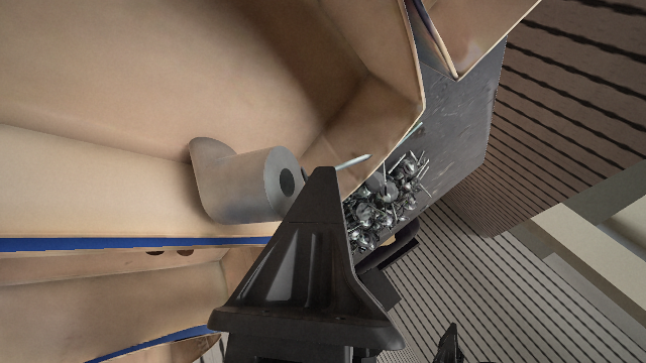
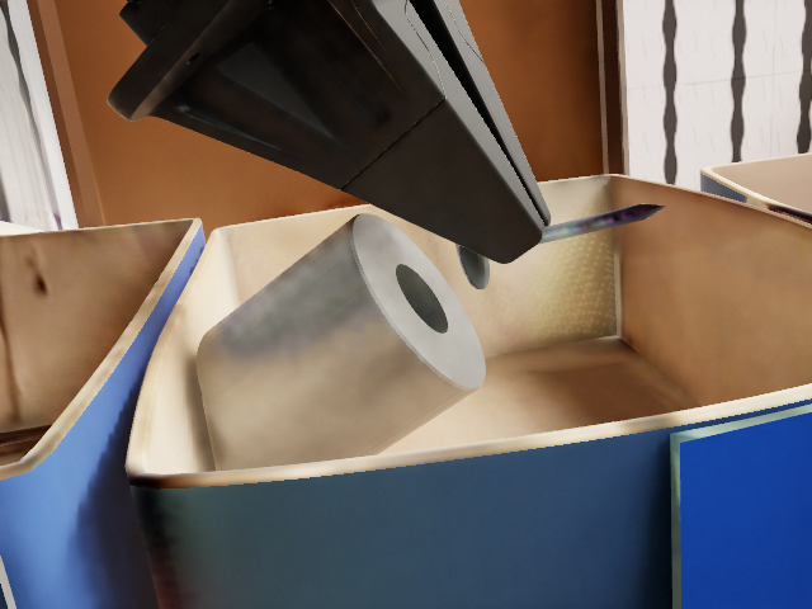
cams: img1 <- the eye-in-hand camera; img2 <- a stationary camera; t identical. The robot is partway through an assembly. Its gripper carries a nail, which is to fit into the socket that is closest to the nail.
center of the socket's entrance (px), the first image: x=287, y=182
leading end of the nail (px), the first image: x=304, y=180
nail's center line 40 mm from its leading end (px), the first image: x=372, y=154
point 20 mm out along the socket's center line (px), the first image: x=319, y=177
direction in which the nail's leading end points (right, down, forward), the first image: [-0.93, 0.35, 0.04]
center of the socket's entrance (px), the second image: x=422, y=298
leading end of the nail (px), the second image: x=466, y=252
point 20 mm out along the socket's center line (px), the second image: x=499, y=243
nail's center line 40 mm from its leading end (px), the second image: x=662, y=204
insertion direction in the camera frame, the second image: [-0.77, 0.55, 0.33]
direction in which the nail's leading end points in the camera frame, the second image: [-0.88, 0.20, 0.42]
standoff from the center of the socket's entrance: 1.25 cm
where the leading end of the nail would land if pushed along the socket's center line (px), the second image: x=419, y=286
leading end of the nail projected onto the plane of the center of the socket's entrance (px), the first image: x=284, y=183
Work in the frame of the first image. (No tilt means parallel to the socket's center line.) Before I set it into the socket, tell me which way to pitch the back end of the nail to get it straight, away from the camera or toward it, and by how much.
Toward the camera by 18.1°
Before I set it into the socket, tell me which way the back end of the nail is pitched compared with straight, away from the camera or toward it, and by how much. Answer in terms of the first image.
Away from the camera by 18.1°
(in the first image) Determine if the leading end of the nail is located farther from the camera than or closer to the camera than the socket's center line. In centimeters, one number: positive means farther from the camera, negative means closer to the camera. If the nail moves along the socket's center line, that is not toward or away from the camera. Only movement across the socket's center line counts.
-0.36
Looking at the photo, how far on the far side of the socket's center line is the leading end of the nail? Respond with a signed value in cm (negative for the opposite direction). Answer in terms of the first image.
-0.36
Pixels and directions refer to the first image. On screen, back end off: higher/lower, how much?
Higher, 12.4°
